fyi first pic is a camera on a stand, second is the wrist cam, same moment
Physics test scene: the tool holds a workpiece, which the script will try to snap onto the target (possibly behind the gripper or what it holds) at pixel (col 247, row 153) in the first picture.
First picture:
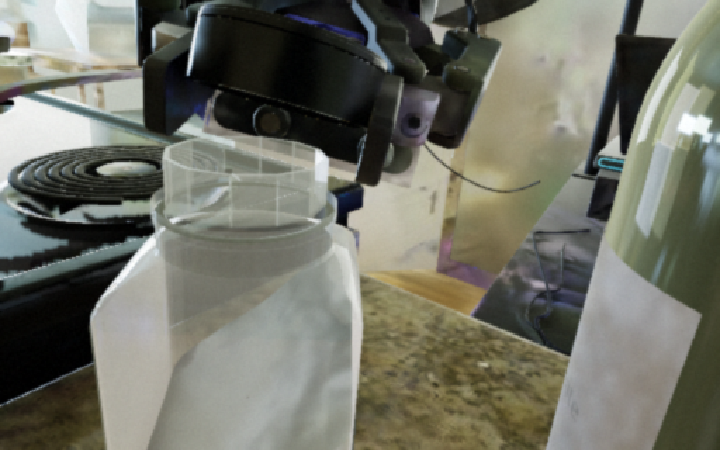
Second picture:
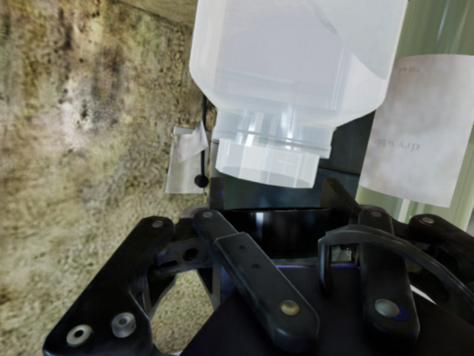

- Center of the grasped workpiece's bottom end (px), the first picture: [281, 105]
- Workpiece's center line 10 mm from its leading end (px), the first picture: [289, 72]
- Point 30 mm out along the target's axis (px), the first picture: [247, 48]
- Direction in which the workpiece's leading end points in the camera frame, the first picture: [-0.26, 0.96, 0.14]
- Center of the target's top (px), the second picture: [264, 176]
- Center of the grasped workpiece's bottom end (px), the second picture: [278, 208]
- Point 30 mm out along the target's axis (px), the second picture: [253, 233]
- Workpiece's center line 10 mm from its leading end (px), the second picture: [278, 229]
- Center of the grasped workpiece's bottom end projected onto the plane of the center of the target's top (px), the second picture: [284, 179]
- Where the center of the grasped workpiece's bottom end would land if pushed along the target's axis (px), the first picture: [279, 154]

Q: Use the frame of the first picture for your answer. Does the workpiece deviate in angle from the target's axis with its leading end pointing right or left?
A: Left

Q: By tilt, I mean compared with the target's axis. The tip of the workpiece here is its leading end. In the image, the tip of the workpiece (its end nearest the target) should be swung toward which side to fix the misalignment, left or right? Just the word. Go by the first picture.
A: right

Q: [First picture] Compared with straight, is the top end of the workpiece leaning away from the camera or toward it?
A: Away

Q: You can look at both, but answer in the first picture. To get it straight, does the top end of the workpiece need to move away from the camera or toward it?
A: Toward

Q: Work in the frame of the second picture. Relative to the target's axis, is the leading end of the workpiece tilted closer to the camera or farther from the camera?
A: Farther

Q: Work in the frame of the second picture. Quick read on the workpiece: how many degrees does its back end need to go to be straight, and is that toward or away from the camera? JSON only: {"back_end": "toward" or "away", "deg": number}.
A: {"back_end": "away", "deg": 11}
